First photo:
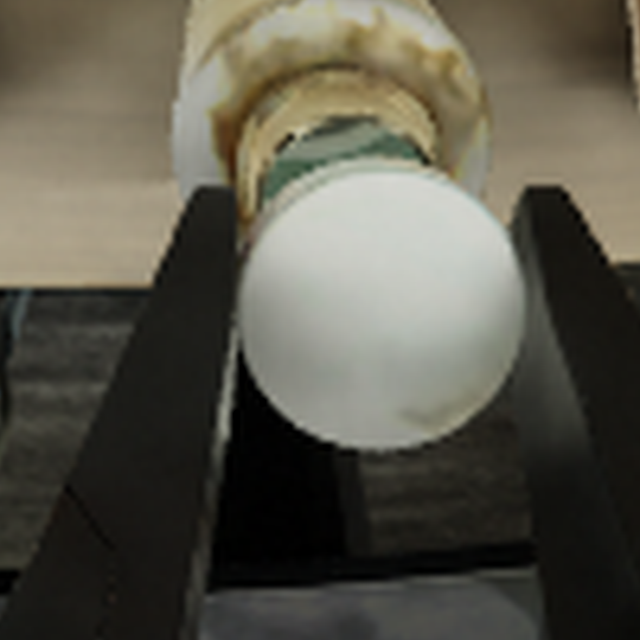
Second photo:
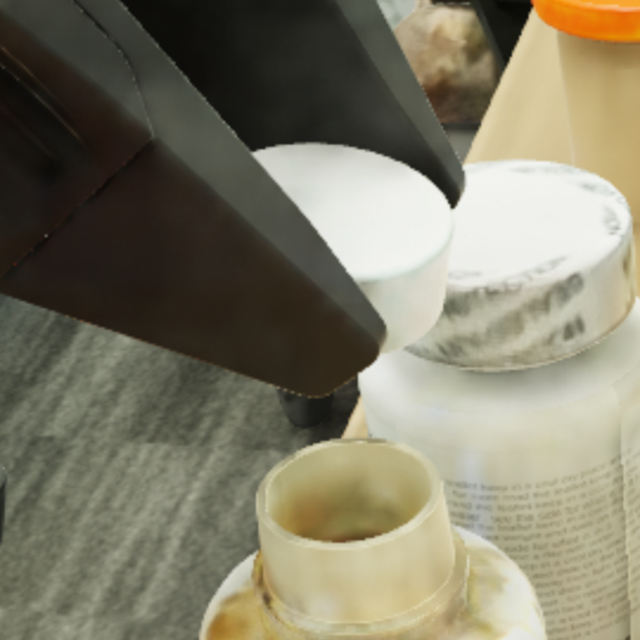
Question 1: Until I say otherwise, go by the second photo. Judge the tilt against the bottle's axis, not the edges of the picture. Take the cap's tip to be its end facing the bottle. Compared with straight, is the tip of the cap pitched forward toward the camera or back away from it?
The tip is pitched back away from the camera.
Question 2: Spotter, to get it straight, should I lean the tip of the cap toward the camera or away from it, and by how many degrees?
Toward the camera, 5°
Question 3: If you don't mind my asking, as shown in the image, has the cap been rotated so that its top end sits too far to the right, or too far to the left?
Its top end sits 14° too far to the right.
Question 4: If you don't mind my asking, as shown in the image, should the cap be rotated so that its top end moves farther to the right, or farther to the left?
Its top end should move 14° farther to the left.
